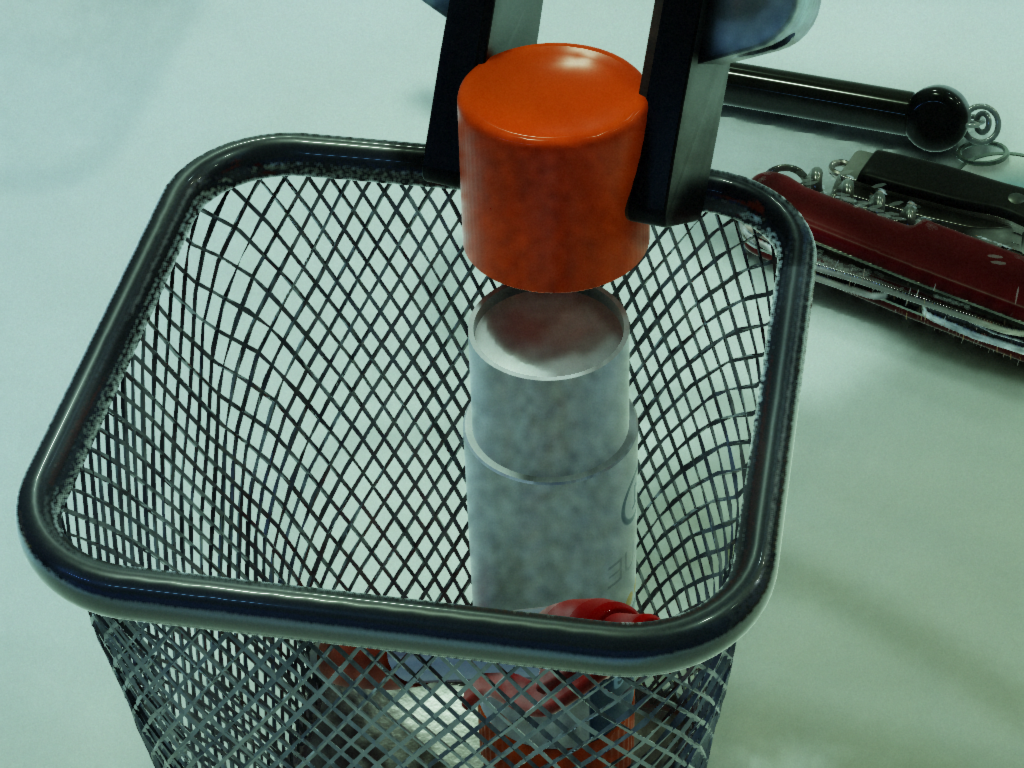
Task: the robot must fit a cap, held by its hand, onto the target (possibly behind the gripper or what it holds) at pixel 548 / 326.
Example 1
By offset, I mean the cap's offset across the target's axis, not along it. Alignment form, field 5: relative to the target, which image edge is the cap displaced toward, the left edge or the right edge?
Right edge
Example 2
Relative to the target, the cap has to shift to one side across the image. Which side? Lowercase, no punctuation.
left
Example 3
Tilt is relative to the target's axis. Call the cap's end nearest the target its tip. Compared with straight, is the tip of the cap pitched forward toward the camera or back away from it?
The tip is pitched forward toward the camera.
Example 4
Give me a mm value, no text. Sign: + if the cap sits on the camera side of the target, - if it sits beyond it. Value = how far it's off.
-7.7
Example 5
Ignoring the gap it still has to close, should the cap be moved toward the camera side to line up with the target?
Yes
